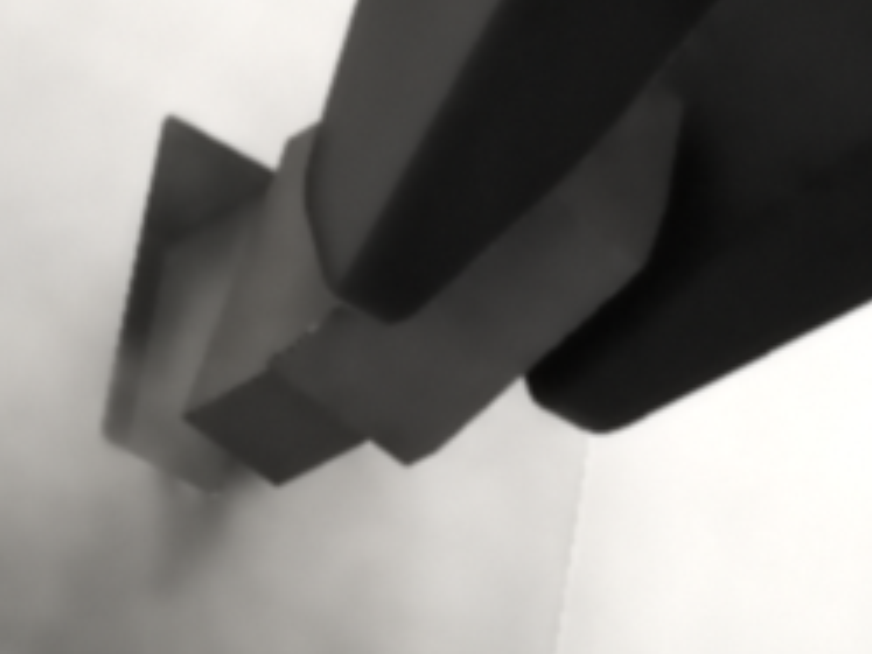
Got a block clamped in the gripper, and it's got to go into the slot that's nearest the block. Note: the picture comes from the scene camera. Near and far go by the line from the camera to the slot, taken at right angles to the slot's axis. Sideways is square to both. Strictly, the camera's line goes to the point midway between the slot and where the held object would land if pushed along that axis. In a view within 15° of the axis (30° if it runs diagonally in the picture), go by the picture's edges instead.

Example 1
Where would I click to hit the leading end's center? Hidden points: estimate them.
[283, 311]
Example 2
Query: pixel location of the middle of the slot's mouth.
[193, 303]
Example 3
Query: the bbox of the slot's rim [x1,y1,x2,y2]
[100, 111, 282, 499]
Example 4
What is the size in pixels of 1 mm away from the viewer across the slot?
14.6
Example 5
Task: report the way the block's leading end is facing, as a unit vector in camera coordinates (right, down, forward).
[-0.60, 0.29, 0.74]
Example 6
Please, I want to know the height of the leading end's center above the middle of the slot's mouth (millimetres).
3 mm
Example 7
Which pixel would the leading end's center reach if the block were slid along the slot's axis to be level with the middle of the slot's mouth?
[250, 329]
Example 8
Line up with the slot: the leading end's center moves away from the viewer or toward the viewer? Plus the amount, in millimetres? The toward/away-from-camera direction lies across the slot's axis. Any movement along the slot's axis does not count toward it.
Toward, 3 mm
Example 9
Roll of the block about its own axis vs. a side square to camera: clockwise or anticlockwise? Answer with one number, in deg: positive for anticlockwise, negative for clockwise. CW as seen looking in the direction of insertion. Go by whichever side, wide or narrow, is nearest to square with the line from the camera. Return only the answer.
32
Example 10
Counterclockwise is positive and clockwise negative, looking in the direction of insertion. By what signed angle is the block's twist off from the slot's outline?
-9°
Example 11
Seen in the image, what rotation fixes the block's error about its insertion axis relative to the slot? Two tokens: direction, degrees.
anticlockwise 9
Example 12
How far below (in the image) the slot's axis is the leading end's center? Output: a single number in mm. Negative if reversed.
3
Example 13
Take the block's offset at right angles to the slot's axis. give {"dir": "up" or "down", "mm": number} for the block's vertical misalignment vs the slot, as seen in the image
{"dir": "down", "mm": 3}
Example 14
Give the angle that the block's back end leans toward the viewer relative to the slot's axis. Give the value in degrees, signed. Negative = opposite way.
1
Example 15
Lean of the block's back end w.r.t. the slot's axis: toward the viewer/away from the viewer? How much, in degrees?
Toward, 1°
